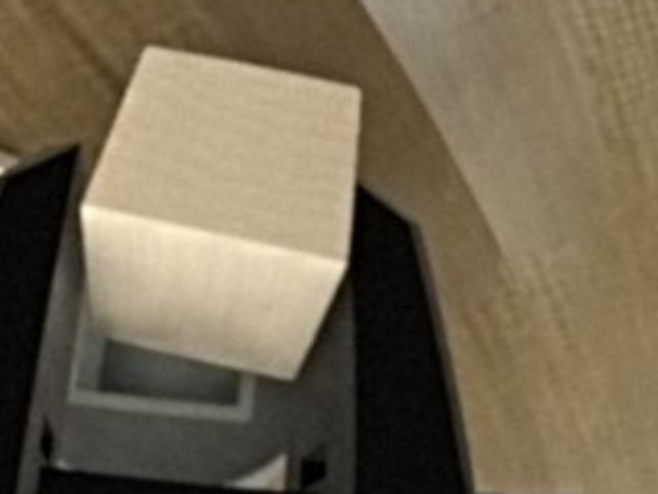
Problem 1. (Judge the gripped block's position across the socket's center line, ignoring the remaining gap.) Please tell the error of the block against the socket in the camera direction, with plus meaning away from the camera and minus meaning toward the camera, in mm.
-5.4 mm

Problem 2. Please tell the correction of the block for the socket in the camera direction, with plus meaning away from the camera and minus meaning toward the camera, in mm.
+5.4 mm

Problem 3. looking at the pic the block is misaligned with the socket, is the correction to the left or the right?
to the left

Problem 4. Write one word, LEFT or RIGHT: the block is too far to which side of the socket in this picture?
RIGHT

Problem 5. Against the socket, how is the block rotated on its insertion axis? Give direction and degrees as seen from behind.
Clockwise 6°

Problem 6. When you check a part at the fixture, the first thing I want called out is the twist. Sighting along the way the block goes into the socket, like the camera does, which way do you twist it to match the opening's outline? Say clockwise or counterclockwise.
counterclockwise

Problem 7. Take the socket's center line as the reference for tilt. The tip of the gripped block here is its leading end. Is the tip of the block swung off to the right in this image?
No.

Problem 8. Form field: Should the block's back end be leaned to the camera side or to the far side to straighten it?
The back end should be leaned 8° to the camera side.

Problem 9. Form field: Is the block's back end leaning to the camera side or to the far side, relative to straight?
The back end leans 8° to the far side.

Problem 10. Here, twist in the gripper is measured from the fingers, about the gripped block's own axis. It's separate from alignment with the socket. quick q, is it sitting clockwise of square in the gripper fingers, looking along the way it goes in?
yes
